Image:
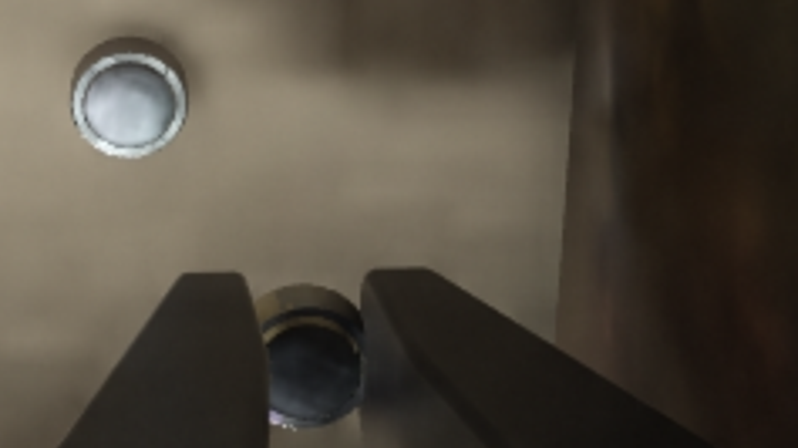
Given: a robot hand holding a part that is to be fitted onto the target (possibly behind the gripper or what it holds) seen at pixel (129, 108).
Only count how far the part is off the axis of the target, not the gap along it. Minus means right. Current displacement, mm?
-9.8 mm

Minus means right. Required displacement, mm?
9.8 mm

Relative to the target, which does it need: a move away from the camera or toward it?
toward

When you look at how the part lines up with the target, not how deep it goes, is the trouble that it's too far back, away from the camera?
Yes

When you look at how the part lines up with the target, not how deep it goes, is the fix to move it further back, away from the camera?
No
